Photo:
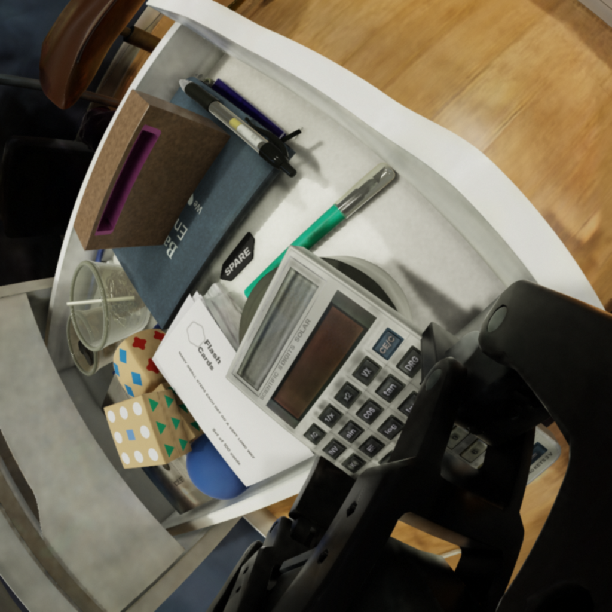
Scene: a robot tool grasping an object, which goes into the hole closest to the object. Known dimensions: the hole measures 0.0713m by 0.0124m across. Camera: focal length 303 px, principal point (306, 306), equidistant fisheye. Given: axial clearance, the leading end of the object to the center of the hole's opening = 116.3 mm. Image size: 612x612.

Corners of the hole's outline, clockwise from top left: (142, 130), (159, 134), (112, 230), (96, 231)
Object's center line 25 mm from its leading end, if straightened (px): (298, 361)
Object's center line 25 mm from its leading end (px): (305, 353)
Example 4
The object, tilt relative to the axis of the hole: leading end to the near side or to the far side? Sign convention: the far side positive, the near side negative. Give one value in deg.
9
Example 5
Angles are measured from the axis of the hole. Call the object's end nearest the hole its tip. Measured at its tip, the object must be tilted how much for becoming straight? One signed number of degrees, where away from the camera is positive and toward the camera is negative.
-9°
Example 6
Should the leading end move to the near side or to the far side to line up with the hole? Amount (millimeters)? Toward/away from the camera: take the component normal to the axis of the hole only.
5 mm to the far side
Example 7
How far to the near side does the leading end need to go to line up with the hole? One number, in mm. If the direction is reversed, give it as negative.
-5
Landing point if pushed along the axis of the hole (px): (138, 166)
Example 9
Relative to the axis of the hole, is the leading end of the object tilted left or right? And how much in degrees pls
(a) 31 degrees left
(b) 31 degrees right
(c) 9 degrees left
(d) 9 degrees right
c
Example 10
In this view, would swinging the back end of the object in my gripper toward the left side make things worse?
No
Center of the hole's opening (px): (124, 184)
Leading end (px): (259, 316)
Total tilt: 13 degrees
